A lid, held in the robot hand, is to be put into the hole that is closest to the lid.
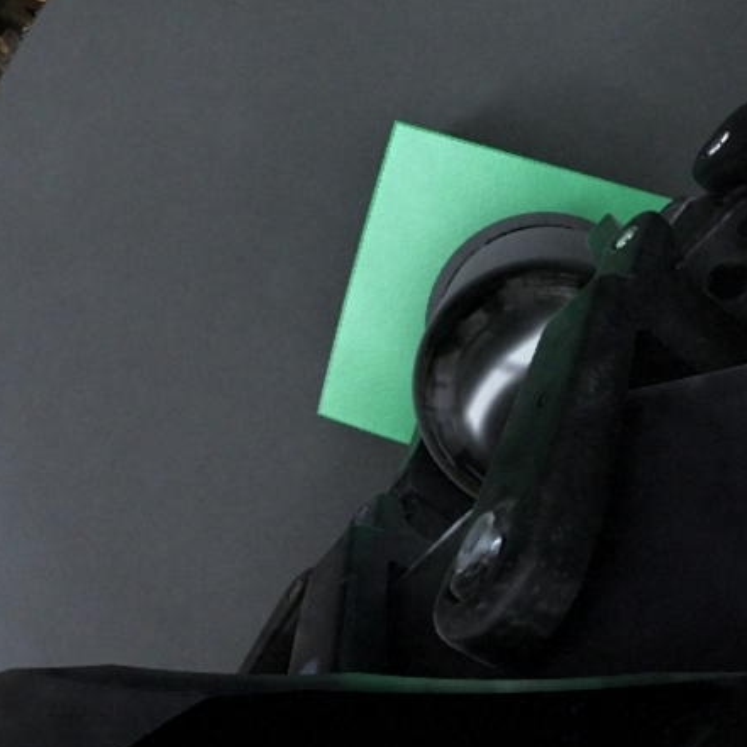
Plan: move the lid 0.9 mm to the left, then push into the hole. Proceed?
No. Tilt the lid's back end 8.4 degrees toward the top of the picture, pivoting on its leading end. Then make that move, and slide it straight in.
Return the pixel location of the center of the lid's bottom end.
[548, 335]
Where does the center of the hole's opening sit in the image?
[544, 332]
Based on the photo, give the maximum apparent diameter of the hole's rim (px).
215 px
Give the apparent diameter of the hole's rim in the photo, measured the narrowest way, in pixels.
209 px
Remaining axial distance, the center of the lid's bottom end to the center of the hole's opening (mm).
Hard to tell when looking along the axis: roughly 0 to 15 mm. A side view would settle it.
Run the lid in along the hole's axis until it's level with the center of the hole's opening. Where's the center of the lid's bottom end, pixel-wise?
[548, 331]
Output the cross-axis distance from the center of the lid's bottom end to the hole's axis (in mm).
0.9 mm
